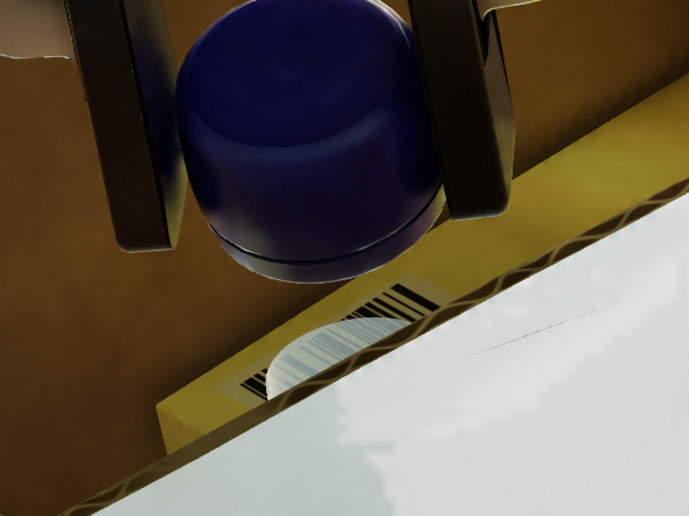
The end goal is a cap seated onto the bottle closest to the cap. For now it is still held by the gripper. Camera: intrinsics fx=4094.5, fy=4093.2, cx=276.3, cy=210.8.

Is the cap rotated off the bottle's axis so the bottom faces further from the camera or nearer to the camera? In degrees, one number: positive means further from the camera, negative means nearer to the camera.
+15
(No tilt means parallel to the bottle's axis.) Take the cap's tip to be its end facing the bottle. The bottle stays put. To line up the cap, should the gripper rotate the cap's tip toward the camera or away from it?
Rotate the tip 15° toward the camera.
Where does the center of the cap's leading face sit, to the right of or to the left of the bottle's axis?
Right
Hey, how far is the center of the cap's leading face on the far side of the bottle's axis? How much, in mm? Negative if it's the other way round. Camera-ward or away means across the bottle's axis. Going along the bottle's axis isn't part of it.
-7.6
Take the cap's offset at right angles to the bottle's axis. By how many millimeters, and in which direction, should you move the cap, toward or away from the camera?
7.6 mm away from the camera
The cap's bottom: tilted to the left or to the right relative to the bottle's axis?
Right
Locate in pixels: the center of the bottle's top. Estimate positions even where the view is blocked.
(354, 369)
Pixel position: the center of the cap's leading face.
(329, 191)
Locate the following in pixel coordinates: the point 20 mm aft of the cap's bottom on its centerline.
(296, 79)
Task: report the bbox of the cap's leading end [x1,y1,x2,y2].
[207, 99, 453, 287]
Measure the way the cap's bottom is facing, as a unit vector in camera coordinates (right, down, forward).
[0.20, 0.65, 0.73]
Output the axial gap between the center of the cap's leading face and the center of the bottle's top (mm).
31.5 mm
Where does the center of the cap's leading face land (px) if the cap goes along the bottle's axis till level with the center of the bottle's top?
(372, 401)
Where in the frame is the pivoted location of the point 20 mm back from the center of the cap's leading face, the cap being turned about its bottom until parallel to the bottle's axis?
(301, 50)
